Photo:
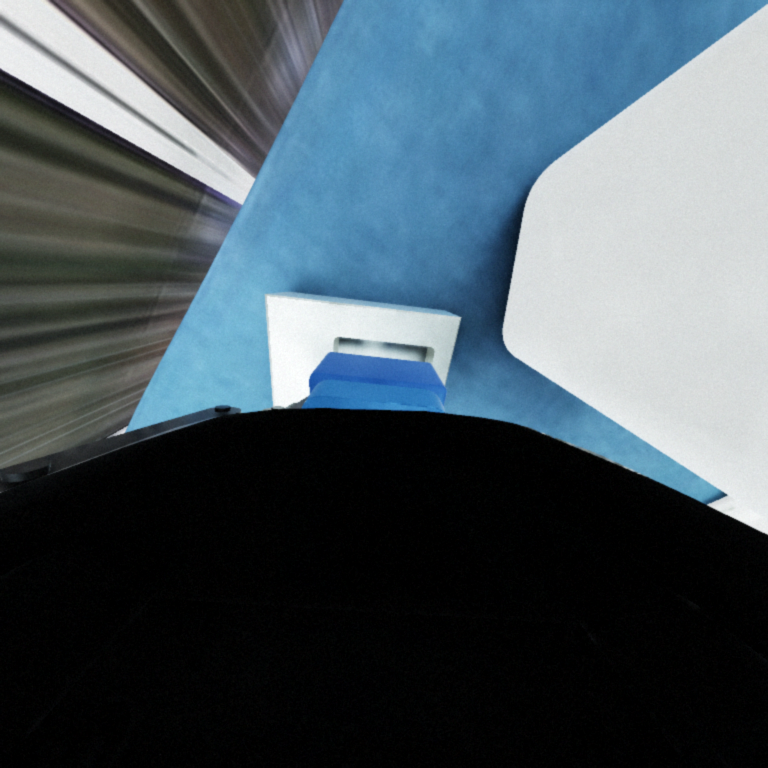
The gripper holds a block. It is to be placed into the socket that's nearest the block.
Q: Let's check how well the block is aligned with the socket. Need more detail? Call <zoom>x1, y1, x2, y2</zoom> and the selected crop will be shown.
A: <zoom>290, 260, 490, 460</zoom>
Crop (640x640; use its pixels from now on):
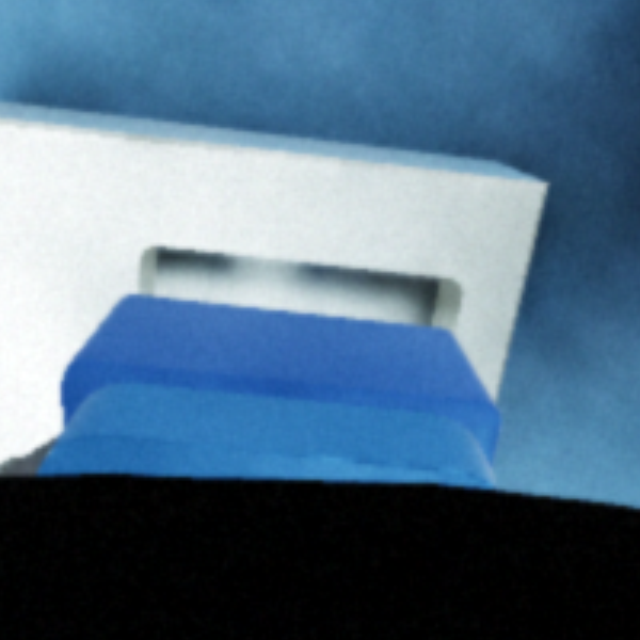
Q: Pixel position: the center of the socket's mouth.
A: (287, 411)
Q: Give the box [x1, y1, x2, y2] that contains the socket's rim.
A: [130, 243, 466, 550]
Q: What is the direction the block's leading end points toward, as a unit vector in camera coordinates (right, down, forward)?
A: [0.00, -0.39, 0.92]
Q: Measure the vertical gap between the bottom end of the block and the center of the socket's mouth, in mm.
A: 15 mm
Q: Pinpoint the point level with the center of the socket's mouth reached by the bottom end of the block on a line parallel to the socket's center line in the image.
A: (273, 430)
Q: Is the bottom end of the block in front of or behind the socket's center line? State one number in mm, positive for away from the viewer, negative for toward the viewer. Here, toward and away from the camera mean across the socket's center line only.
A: 5
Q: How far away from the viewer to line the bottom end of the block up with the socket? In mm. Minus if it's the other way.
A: -5
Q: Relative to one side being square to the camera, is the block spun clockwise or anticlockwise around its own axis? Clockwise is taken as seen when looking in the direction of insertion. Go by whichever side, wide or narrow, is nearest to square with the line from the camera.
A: clockwise
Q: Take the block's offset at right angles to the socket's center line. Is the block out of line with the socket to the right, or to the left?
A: left
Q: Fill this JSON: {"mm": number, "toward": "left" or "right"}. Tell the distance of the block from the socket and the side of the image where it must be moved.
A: {"mm": 3, "toward": "right"}
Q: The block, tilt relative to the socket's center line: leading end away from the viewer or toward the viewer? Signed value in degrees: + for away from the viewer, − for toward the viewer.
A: 0
